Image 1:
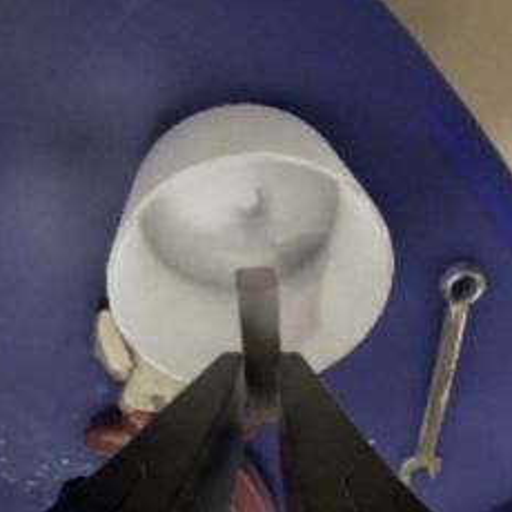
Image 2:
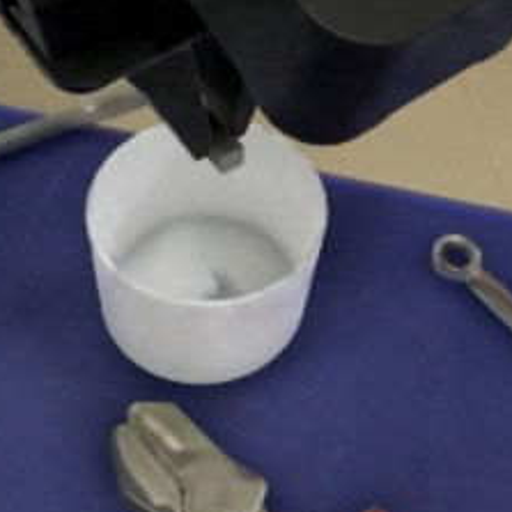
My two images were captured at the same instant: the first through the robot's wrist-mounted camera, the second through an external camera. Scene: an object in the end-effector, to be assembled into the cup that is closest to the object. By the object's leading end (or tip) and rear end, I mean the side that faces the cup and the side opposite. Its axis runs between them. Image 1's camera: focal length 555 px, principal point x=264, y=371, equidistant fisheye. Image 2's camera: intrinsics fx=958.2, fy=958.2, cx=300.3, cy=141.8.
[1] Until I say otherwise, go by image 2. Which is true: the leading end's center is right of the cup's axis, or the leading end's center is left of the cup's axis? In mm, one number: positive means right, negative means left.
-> -3

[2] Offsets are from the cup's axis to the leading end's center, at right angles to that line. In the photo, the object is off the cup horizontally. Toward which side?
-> The left side

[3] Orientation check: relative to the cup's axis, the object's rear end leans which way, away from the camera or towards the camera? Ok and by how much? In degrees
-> 1 degree away

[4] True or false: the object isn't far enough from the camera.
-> False

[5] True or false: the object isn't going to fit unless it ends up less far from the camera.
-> True

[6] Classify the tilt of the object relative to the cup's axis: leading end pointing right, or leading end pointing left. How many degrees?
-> 0 degrees

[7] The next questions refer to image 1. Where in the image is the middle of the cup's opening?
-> x=252, y=289

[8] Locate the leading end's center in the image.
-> x=258, y=339

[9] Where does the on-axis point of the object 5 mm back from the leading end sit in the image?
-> x=261, y=356

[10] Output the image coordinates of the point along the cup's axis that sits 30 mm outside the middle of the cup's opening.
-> x=265, y=380

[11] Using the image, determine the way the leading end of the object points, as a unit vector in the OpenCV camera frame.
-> [-0.11, -0.67, 0.73]

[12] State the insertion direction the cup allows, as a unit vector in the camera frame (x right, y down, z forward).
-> [-0.10, -0.69, 0.72]

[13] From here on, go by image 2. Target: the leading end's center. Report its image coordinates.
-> x=197, y=131

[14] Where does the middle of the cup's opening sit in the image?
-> x=208, y=202

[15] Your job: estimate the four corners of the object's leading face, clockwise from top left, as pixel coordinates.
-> x=153, y=99, x=175, y=90, x=244, y=165, x=221, y=176

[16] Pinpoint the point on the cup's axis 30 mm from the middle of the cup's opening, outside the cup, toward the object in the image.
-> x=211, y=127

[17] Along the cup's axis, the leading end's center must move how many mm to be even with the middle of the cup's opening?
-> 24 mm

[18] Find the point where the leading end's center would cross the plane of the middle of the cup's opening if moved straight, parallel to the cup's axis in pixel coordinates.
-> x=196, y=191

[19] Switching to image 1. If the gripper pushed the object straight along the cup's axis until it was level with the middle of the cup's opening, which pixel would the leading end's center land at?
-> x=248, y=270
